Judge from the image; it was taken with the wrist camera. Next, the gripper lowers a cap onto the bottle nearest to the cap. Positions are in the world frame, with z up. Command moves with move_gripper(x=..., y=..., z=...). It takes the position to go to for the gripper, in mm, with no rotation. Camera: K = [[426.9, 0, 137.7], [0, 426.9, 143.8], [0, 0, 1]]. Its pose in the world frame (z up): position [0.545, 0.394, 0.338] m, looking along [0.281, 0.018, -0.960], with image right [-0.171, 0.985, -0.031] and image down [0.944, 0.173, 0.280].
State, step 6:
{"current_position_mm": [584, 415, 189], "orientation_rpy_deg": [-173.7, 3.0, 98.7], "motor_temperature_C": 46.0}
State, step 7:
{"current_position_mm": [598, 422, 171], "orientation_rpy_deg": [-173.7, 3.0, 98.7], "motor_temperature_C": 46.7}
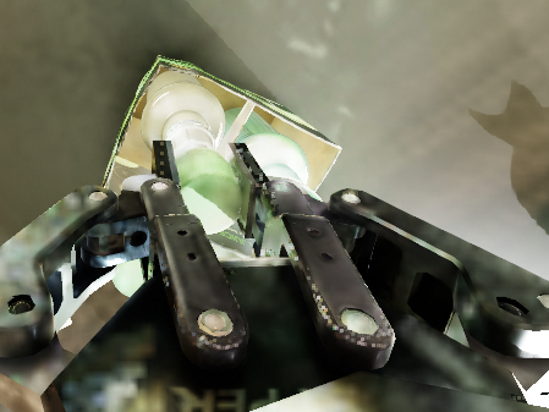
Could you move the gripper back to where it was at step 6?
move_gripper(x=584, y=415, z=189)

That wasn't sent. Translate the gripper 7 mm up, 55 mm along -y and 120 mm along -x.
move_gripper(x=478, y=367, z=178)

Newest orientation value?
[-173.7, 3.0, 98.7]
